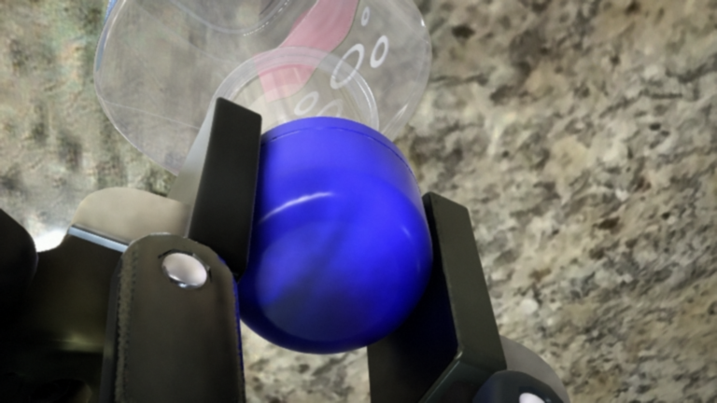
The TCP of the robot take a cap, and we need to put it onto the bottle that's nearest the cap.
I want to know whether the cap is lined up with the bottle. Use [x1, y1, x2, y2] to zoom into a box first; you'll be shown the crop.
[180, 40, 500, 360]
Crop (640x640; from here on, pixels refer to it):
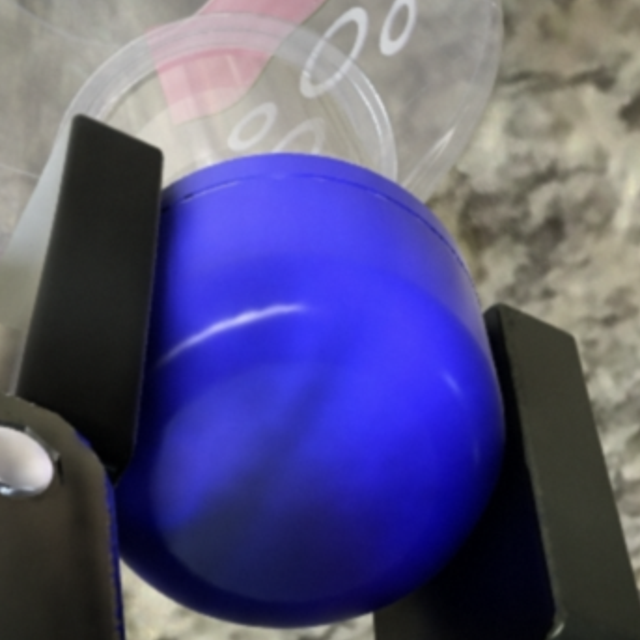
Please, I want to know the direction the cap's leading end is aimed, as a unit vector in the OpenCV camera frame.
[-0.08, -0.48, 0.87]
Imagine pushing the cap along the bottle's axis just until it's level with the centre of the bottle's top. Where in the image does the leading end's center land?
(266, 291)
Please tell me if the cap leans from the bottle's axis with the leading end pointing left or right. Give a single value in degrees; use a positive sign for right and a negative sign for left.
+7.2
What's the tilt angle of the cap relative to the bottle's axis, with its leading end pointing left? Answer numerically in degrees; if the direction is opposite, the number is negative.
-7.2
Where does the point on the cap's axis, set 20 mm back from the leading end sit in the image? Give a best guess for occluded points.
(295, 479)
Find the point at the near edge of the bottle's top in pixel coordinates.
(214, 151)
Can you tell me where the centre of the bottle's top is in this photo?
(264, 287)
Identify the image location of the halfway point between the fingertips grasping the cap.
(279, 323)
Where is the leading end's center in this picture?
(281, 333)
